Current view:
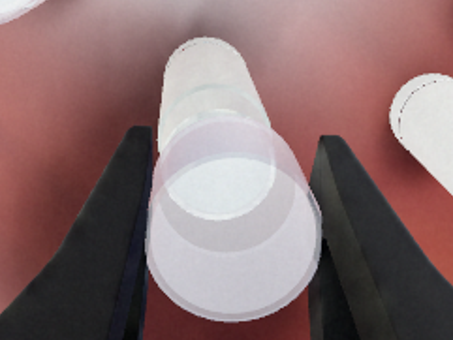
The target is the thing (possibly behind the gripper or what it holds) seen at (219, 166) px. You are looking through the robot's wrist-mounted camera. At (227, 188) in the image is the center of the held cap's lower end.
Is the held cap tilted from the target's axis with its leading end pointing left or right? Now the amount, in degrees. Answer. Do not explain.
Right, 0.5°
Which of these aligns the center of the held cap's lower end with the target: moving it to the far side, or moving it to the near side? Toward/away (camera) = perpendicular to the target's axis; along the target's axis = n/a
Far side
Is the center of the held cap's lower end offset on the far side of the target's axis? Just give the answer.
No
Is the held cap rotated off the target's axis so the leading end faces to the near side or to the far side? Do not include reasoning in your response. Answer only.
Far side
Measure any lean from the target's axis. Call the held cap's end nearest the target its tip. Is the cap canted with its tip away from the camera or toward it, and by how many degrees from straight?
Tip away from the camera, 1.8°
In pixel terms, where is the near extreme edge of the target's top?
(210, 109)
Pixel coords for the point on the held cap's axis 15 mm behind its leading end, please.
(231, 218)
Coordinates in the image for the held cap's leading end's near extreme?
(215, 115)
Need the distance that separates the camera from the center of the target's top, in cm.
15.2 cm
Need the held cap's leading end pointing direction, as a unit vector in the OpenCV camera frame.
[-0.06, -0.28, 0.96]
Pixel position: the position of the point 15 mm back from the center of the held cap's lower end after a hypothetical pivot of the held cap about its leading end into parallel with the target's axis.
(232, 220)
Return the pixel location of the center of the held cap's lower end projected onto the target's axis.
(224, 200)
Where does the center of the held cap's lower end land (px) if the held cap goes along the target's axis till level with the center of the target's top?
(221, 155)
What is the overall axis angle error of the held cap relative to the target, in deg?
1.8°
